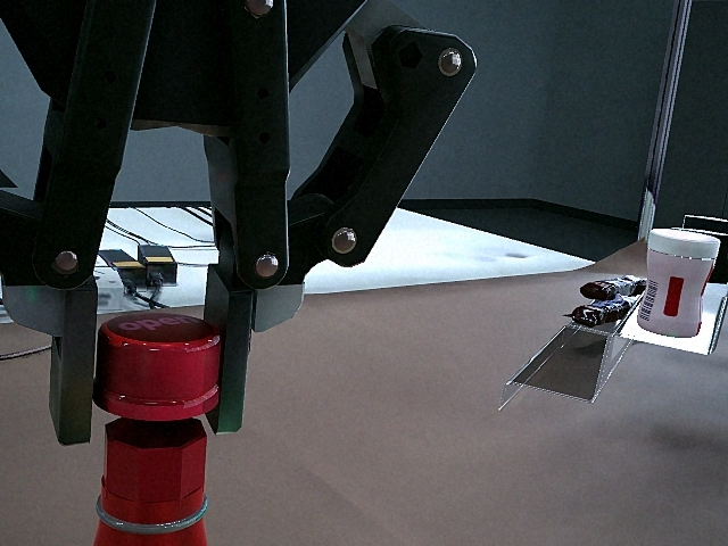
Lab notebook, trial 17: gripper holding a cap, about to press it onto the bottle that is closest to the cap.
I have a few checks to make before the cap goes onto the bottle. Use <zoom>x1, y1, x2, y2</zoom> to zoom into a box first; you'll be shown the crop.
<zoom>70, 290, 260, 480</zoom>
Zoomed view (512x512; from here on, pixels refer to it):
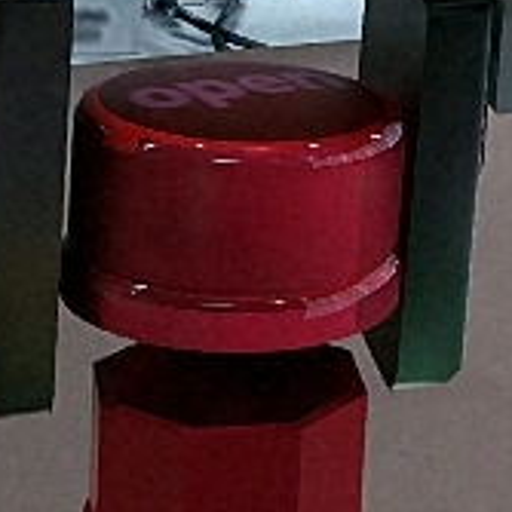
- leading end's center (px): [231, 287]
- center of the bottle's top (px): [230, 377]
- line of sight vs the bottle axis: 66°
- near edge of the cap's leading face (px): [228, 352]
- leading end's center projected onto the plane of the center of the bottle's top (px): [228, 362]
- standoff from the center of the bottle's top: 7 mm

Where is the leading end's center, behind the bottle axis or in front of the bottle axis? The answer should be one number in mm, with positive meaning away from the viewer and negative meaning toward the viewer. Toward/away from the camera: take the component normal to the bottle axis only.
3

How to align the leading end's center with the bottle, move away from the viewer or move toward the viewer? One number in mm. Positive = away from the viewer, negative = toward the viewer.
-3
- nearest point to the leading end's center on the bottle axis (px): [233, 301]
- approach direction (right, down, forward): [-0.10, 0.97, 0.22]
